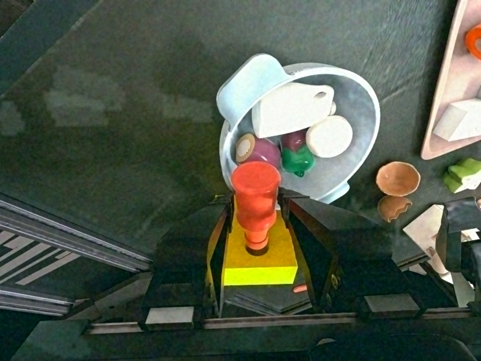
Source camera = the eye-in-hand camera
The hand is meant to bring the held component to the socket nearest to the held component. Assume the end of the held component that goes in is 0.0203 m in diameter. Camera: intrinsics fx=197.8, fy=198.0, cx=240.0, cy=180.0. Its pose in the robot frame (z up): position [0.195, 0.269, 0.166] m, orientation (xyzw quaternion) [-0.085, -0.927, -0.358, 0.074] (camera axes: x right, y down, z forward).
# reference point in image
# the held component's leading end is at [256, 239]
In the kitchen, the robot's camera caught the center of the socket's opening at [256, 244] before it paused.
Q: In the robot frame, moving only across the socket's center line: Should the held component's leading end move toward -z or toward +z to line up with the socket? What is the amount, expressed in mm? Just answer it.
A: -z, 1.7 mm
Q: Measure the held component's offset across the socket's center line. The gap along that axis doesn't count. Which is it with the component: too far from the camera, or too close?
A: Too close to the camera, 1.9 mm.
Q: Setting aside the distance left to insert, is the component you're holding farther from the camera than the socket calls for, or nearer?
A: Nearer
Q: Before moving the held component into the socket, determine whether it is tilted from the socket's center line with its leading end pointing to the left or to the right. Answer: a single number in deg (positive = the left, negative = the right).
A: 0
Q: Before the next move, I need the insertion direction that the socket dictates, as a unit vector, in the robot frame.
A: [0.05, 1.00, 0.00]
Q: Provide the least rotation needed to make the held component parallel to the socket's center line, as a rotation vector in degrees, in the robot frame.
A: [-1, 0, 0]
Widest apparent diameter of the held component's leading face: 23 px
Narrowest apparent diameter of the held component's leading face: 20 px
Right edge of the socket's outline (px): [269, 244]
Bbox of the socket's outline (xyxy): [244, 233, 269, 256]
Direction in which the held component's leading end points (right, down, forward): [0.06, 0.75, 0.66]
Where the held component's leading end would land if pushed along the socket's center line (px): [256, 246]
